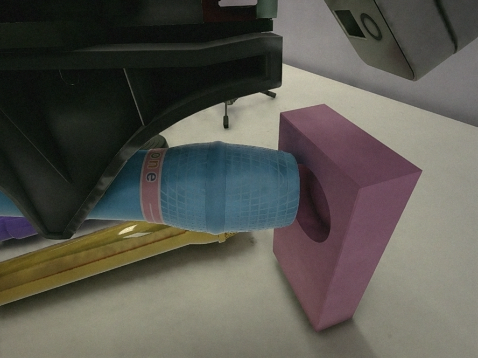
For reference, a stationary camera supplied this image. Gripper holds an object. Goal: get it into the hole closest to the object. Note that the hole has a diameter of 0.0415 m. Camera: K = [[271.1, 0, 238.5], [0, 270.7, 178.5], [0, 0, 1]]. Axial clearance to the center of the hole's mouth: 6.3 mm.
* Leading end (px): (292, 189)
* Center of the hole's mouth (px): (306, 203)
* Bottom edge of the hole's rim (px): (318, 242)
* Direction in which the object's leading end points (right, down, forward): [1.00, 0.03, 0.04]
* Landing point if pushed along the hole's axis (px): (304, 186)
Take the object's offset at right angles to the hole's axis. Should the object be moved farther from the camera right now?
Yes
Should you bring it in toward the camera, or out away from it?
Out away from it
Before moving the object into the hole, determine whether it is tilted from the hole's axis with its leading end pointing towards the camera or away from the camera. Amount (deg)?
Towards, 8.4°
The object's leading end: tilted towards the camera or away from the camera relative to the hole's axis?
Towards
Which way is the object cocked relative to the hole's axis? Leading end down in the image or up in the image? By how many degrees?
Down, 16.7°
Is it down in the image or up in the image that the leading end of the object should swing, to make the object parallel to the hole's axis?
Up
